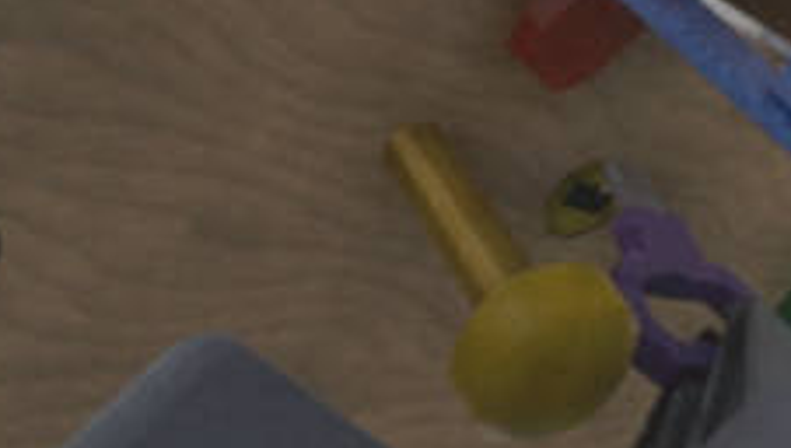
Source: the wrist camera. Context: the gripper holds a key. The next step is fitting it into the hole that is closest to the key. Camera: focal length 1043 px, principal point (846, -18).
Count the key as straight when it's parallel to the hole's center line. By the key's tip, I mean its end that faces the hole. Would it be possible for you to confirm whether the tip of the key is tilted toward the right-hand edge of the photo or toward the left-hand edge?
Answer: It is tilted toward the right-hand edge.
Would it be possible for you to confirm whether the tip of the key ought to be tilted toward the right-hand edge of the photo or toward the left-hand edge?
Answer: It ought to be tilted toward the left-hand edge.
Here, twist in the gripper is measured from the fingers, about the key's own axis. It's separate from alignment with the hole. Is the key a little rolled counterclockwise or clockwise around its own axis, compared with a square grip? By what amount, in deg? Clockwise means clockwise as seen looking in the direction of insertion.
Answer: Can't tell exactly from this view: somewhere between 6 degrees clockwise and 25 degrees counterclockwise. I'd look again from closer, or from another side.
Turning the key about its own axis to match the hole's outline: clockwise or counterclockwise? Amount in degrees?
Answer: Unclear from this view: somewhere between 15 degrees clockwise and 16 degrees counterclockwise. I'd look again from closer, or from another side.
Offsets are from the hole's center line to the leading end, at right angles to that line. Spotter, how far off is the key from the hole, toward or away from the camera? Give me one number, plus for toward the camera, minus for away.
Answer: +6.1 mm
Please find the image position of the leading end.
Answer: (620, 163)
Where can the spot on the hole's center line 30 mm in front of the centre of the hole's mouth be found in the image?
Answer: (669, 301)
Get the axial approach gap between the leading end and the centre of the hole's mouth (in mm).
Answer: 3.0 mm
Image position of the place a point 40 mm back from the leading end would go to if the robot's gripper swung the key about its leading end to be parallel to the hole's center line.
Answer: (739, 304)
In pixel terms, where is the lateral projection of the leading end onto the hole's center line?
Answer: (595, 208)
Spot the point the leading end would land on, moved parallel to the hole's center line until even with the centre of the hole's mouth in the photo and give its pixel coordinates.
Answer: (612, 154)
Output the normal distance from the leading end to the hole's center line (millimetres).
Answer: 10.9 mm
